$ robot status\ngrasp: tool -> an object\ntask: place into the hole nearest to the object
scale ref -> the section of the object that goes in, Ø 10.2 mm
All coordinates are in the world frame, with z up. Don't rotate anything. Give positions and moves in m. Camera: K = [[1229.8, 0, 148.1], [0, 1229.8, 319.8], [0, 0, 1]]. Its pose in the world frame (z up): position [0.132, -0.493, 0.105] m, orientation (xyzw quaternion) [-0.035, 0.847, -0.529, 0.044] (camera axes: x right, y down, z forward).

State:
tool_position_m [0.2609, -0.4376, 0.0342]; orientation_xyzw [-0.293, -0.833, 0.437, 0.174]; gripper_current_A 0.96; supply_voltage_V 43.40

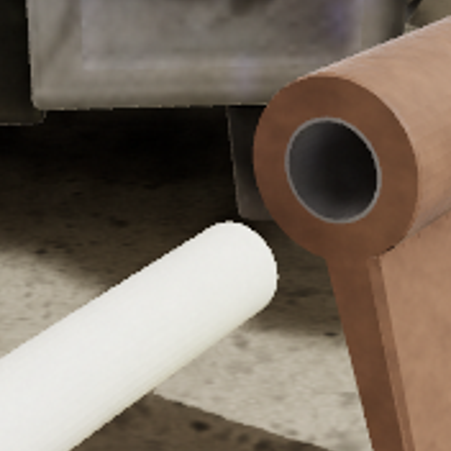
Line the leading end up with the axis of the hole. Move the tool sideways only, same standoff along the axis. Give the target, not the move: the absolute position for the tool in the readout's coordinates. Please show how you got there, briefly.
Now at [0.2609, -0.4376, 0.0342]
Move by [-0.0015, 0.0010, 0.0063]
x: 0.2609 - 0.0015 = 0.2594
y: -0.4376 + 0.0010 = -0.4366
z: 0.0342 + 0.0063 = 0.0405
Answer: [0.2594, -0.4366, 0.0405]
